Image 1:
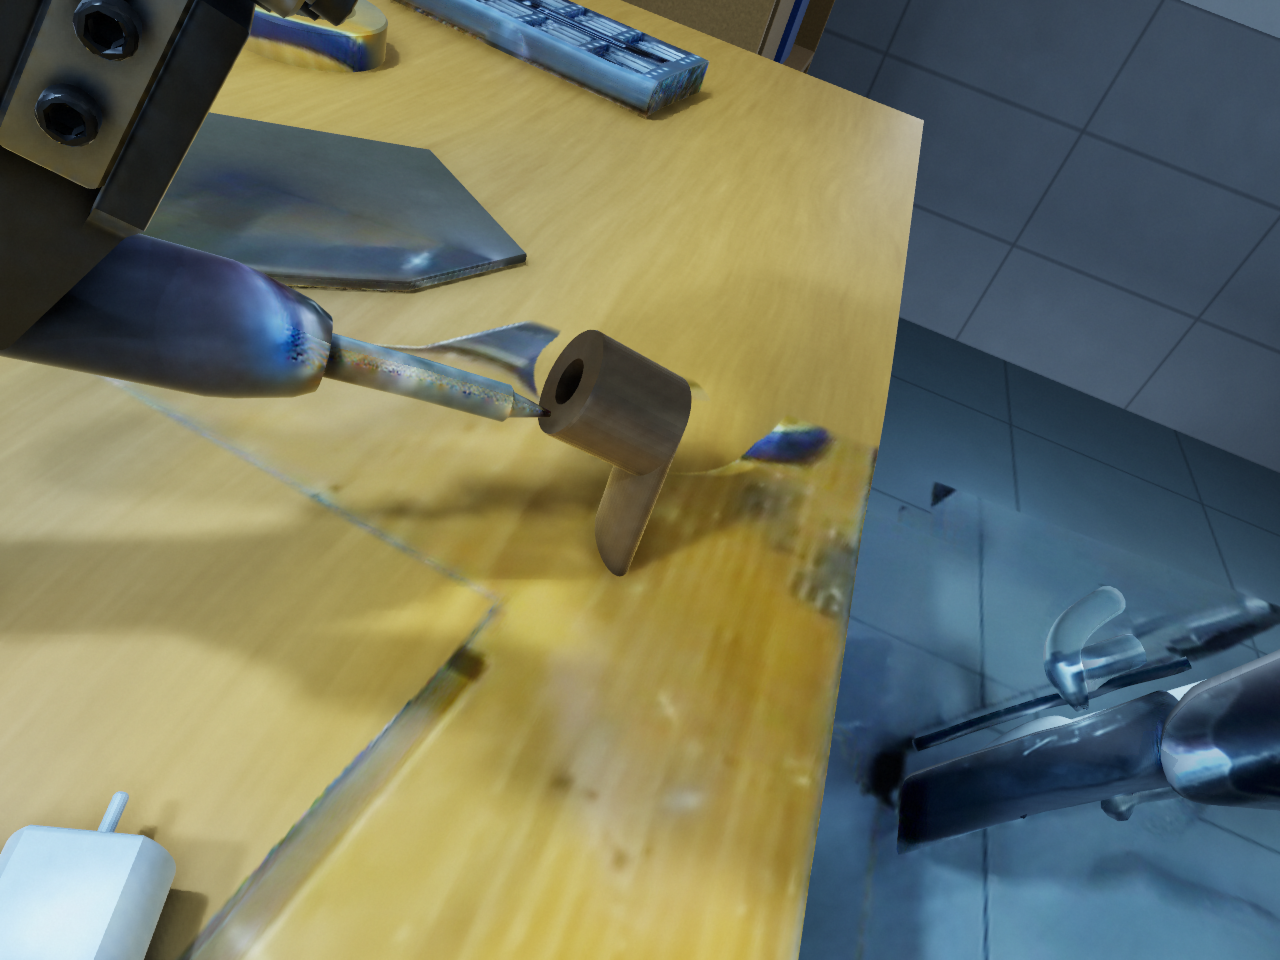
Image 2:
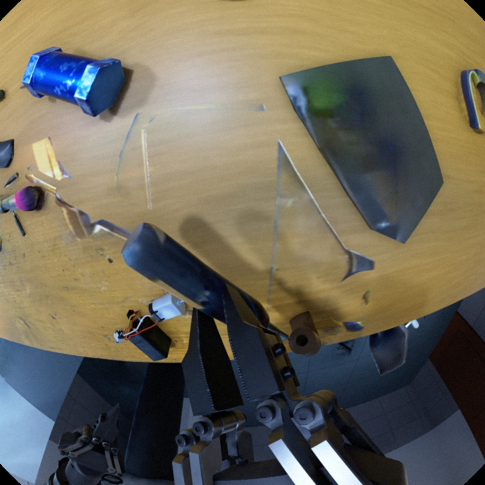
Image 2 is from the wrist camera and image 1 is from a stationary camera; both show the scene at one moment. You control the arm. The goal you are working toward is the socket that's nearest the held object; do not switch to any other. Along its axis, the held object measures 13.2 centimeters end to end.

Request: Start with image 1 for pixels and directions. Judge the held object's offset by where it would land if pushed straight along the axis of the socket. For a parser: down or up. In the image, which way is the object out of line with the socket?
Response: down
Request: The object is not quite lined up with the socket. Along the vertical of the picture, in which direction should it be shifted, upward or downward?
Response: Upward
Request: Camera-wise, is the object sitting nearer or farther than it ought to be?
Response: nearer
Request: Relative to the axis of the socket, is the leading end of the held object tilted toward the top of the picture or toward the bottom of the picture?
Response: up
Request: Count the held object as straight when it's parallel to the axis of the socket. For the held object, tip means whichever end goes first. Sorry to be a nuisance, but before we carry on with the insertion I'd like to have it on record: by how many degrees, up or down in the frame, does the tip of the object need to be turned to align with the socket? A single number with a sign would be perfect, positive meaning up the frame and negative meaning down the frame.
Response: -11.7°
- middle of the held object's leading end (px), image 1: [551, 414]
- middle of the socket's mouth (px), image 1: [569, 381]
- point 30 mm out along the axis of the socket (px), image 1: [423, 307]
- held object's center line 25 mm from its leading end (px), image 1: [416, 383]
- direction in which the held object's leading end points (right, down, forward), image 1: [0.85, 0.17, 0.50]
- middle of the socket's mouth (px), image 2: [301, 340]
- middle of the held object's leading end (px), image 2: [290, 340]
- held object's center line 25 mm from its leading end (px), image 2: [272, 330]
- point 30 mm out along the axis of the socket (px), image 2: [288, 333]
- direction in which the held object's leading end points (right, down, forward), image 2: [0.62, 0.57, 0.54]
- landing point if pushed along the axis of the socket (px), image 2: [291, 340]
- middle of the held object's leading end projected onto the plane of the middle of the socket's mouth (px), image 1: [562, 419]
